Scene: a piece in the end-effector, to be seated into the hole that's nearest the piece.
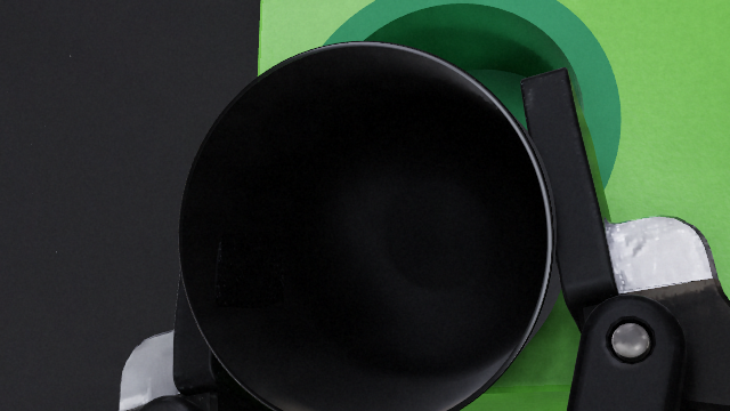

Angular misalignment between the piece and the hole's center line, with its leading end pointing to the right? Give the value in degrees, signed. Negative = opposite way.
1.3
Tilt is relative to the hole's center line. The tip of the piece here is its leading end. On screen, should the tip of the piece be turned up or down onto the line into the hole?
down
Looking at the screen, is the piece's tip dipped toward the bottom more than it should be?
No
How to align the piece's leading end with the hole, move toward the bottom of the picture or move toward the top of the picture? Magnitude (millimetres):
up, 24.5 mm
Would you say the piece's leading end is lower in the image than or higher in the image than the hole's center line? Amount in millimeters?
lower, 24.5 mm
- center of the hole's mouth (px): (442, 125)
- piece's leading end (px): (439, 235)
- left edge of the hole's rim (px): (313, 141)
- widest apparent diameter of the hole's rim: 277 px
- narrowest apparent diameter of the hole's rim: 247 px
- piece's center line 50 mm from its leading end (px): (359, 237)
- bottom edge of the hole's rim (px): (447, 258)
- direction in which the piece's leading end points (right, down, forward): [0.30, 0.03, 0.95]
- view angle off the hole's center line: 26.1°
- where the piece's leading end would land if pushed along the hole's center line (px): (443, 240)
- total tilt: 16.0°
